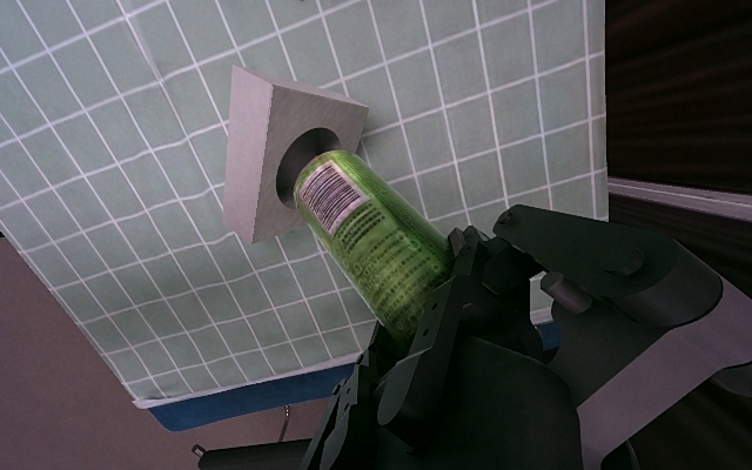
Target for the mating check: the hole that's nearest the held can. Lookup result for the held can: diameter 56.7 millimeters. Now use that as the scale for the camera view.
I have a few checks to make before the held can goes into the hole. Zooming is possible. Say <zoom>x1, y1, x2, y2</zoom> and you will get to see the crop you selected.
<zoom>210, 10, 520, 320</zoom>
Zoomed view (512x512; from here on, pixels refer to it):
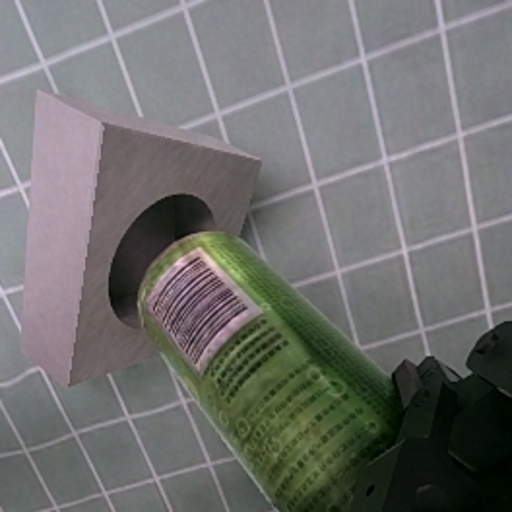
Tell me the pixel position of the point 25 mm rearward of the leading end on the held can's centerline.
[225, 322]
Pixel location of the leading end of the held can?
[193, 286]
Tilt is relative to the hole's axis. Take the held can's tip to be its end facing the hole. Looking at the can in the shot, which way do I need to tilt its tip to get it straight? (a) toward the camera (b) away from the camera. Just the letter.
a
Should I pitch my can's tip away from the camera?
No.
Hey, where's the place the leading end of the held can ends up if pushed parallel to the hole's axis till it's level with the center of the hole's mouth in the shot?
[179, 277]
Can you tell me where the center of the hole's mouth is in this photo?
[168, 266]
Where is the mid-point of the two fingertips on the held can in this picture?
[362, 450]
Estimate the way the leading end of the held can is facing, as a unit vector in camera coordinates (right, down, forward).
[-0.60, -0.66, 0.45]
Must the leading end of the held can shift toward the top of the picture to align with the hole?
yes
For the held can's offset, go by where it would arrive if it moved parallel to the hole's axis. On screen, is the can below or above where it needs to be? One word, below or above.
below
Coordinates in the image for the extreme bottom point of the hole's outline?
[131, 328]
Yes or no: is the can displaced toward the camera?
No
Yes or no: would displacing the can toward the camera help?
Yes
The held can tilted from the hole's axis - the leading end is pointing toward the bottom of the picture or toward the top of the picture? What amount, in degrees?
up, 12°
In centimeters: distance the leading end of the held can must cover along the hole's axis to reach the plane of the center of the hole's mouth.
0.8 cm
